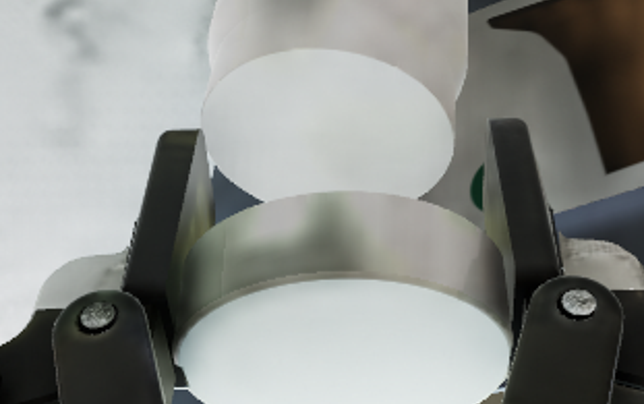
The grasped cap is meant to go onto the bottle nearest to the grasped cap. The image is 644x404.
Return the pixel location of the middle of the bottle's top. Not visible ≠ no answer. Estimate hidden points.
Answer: (326,140)
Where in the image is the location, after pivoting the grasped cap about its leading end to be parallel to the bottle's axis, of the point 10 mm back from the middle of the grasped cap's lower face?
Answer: (338,344)
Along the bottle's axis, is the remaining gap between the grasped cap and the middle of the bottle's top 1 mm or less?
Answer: no
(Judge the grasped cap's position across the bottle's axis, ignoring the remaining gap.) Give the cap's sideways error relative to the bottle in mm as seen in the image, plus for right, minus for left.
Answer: +5.7 mm
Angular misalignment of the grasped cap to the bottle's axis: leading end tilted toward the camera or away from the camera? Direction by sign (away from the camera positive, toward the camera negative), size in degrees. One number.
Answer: -2
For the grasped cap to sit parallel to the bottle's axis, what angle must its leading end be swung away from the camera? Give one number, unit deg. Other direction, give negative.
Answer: 2
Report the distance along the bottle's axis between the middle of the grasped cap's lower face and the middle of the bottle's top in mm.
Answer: 27.7 mm
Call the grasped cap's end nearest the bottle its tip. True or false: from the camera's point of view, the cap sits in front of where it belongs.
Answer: False
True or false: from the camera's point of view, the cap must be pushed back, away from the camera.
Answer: False
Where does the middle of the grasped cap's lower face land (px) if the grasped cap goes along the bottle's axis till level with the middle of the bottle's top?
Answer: (359,149)
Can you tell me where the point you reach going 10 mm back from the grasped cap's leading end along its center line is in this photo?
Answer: (344,346)
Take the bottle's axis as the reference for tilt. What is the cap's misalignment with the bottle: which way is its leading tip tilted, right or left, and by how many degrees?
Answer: Left, 6 degrees
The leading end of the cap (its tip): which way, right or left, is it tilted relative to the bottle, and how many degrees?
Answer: Left, 6°
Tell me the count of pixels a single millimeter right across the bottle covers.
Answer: 5.9
